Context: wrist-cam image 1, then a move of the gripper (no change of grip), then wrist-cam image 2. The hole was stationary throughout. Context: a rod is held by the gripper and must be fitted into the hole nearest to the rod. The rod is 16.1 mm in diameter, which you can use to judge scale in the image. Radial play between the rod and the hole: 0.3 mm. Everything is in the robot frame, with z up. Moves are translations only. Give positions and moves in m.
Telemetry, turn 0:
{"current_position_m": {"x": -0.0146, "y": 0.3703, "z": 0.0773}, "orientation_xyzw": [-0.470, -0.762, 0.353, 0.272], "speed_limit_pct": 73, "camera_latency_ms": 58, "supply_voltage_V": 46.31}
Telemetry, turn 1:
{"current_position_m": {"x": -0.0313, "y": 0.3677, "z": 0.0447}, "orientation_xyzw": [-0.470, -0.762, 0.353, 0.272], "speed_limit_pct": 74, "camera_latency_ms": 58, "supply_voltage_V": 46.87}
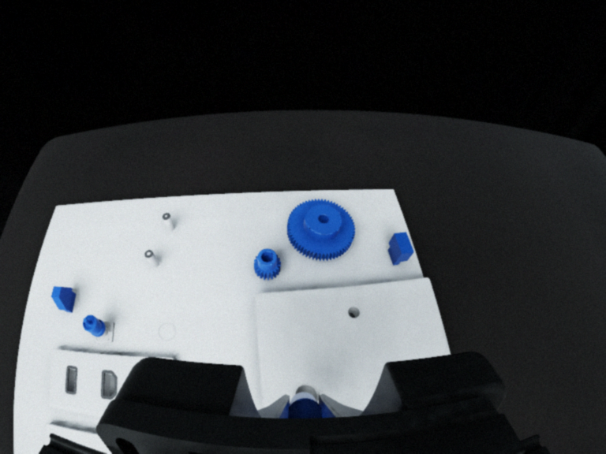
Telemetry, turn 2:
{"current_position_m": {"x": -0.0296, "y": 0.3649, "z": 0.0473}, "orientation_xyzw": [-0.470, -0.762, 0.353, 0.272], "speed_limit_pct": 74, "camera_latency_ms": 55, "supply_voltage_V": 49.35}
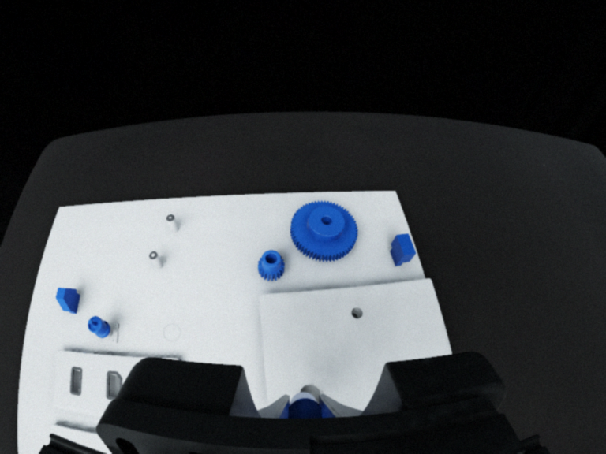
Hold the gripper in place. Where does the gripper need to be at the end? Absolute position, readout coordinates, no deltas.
{"x": -0.0296, "y": 0.3649, "z": 0.0473}
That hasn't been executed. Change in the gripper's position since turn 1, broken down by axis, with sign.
{"x": 0.0017, "y": -0.0028, "z": 0.0026}
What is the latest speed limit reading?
74%
